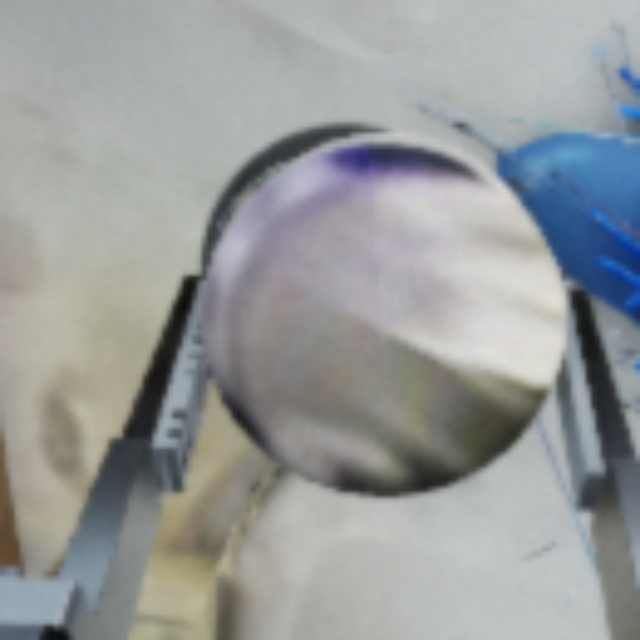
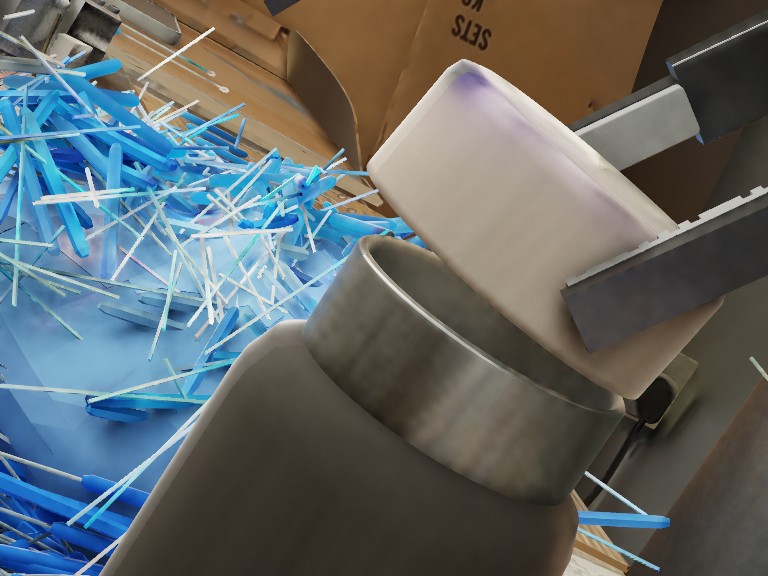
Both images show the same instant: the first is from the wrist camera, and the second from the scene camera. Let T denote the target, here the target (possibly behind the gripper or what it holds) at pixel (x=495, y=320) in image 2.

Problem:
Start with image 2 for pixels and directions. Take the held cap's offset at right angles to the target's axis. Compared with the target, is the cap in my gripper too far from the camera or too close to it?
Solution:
It's too far from the camera.

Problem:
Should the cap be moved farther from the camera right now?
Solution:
No

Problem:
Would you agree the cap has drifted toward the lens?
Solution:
No

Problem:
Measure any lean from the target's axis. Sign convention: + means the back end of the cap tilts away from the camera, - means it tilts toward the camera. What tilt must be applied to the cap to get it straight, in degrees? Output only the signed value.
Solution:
-1.9

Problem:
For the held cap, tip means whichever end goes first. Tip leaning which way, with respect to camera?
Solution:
Toward the camera.

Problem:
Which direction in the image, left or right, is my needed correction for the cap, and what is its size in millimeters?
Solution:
Right, 3.0 mm

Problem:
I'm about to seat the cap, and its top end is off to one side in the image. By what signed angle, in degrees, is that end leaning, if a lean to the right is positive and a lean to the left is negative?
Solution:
7.6°

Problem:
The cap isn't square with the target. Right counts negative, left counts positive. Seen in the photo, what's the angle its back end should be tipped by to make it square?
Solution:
7.6°
